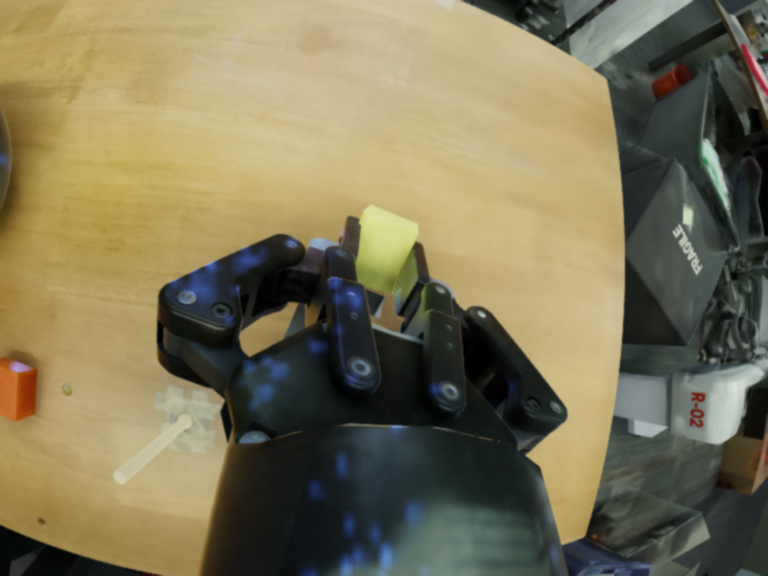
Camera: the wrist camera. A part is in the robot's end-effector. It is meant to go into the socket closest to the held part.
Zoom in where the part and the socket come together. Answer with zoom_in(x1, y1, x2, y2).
zoom_in(260, 170, 430, 340)
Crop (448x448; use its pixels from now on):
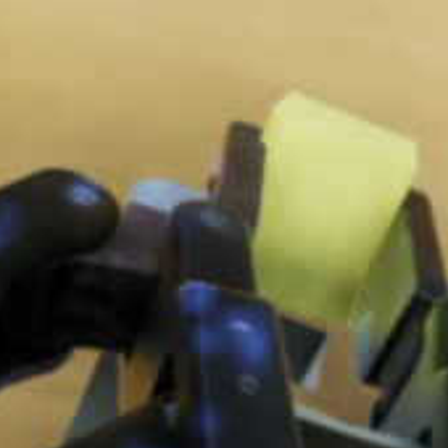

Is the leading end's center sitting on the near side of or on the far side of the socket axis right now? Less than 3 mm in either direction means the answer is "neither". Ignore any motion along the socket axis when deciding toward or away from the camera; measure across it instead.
neither

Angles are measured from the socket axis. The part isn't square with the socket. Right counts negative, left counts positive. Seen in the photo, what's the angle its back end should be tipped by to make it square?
-4°

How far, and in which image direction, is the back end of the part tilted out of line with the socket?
4° to the left
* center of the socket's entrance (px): (255,332)
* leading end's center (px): (282,283)
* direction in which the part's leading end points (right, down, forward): [-0.39, 0.87, 0.32]
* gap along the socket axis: 11.0 mm
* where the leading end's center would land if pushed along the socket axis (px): (258,330)
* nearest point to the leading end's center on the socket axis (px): (279,285)
